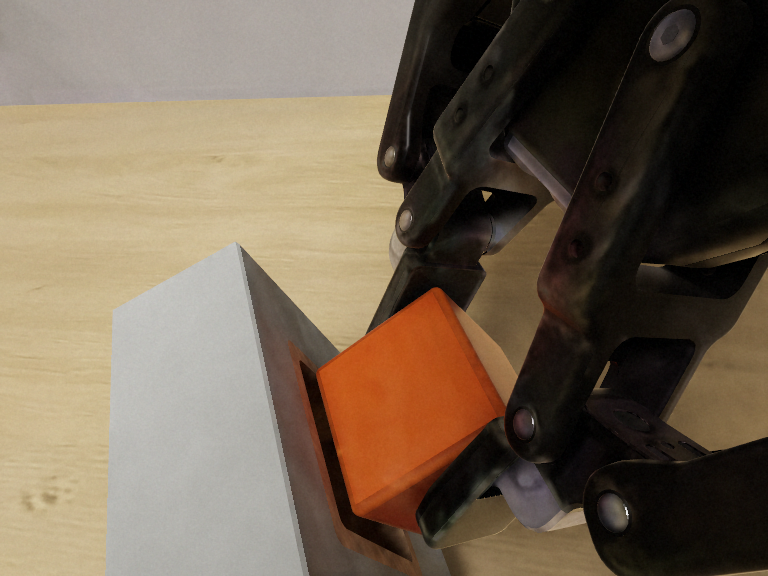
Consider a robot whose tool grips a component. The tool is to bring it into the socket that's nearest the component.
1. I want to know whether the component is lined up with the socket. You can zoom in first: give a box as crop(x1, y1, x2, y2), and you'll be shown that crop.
crop(270, 236, 610, 576)
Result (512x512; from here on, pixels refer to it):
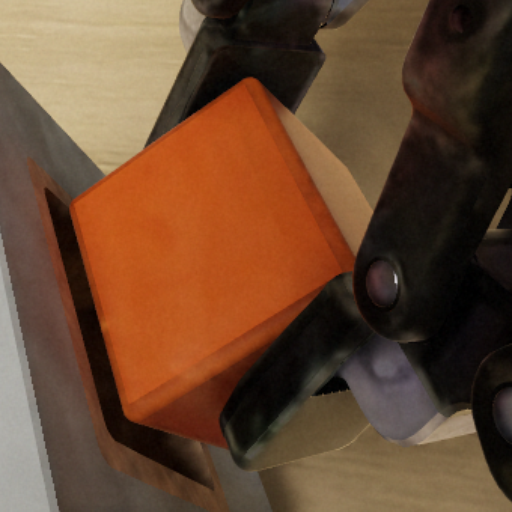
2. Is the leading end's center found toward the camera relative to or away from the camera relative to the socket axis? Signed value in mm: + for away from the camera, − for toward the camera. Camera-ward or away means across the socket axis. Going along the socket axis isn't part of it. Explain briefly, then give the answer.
Leading end at [158, 333], socket at [131, 340]
Gap along the axis ≈ 4.0 mm
Pushed straight in, it lands at [137, 343]
Its miss has a component of 4.9 px away from the camera
Scale that way ≈ 1.59 px/mm
Offset = 4.9 / 1.59 = 3.1 mm
So: 3.1
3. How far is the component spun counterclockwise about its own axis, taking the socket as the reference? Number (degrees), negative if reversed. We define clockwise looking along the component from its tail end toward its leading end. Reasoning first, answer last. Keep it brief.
Across its leading end, its midline runs from [128, 239] to [194, 446]
Matched to the socket, that would run from [127, 238] to [196, 446]
So it's rolled about 1° clockwise
So: -1
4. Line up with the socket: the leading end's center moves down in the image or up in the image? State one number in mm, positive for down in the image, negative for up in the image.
-1.0
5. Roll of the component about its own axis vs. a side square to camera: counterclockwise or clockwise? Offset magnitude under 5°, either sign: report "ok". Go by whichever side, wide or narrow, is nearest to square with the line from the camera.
Clockwise
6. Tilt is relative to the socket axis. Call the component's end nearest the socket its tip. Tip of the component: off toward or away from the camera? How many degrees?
Away, 10°
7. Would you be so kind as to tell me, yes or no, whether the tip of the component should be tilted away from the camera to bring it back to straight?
No
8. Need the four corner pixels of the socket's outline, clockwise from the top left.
[41, 182], [145, 278], [217, 493], [108, 437]
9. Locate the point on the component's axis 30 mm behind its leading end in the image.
[305, 241]
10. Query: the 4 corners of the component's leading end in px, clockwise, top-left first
[61, 201], [184, 271], [254, 463], [120, 425]
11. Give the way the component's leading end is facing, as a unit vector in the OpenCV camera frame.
[-0.79, 0.57, 0.23]
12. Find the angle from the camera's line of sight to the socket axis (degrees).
75°
